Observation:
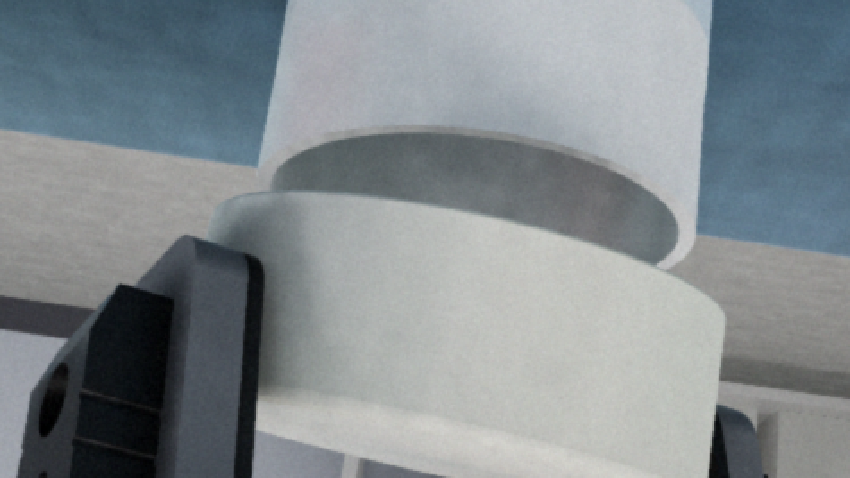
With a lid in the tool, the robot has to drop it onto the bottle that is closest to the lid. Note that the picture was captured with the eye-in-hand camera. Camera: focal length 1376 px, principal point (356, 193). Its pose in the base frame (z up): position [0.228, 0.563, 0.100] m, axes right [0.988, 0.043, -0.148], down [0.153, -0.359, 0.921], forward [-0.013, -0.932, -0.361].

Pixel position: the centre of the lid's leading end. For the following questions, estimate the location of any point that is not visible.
(463, 272)
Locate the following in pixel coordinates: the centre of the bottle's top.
(470, 219)
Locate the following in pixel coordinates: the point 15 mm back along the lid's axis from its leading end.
(433, 415)
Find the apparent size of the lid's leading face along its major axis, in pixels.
524 px
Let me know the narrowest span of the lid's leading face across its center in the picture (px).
108 px
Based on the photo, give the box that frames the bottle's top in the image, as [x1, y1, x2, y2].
[253, 125, 695, 291]
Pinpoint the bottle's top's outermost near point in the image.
(482, 128)
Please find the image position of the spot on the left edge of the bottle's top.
(253, 192)
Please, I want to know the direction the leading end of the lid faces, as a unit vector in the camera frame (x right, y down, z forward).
[0.22, -0.95, 0.24]
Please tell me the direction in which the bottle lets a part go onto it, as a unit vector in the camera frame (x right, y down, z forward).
[0.15, -0.92, 0.36]
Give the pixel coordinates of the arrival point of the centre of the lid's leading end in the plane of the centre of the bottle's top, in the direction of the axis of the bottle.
(473, 195)
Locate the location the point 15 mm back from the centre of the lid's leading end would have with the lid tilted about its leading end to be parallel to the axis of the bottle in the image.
(445, 415)
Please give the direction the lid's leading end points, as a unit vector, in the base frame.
[0.07, 0.12, -0.99]
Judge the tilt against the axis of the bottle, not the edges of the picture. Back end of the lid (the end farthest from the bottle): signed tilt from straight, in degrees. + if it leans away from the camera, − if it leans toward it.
7°
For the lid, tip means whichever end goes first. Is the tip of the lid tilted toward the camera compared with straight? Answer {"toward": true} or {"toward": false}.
{"toward": true}
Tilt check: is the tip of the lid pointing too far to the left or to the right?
right
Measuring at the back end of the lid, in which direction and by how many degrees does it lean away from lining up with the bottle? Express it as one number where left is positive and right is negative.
+4°
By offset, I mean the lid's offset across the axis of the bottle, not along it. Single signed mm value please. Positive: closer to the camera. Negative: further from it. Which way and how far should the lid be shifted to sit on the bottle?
-7.5
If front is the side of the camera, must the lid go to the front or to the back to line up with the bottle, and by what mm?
To the back, 7.5 mm.
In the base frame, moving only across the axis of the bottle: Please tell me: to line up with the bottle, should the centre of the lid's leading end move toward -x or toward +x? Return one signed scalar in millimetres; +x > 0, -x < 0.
+0.7
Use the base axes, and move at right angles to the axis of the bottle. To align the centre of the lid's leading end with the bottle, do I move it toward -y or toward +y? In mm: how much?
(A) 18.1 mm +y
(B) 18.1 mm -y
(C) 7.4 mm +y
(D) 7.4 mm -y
D
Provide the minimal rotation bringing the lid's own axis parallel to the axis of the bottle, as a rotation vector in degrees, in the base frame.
[-7, 4, 0]
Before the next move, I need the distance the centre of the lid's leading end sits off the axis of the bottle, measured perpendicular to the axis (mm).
7.5 mm
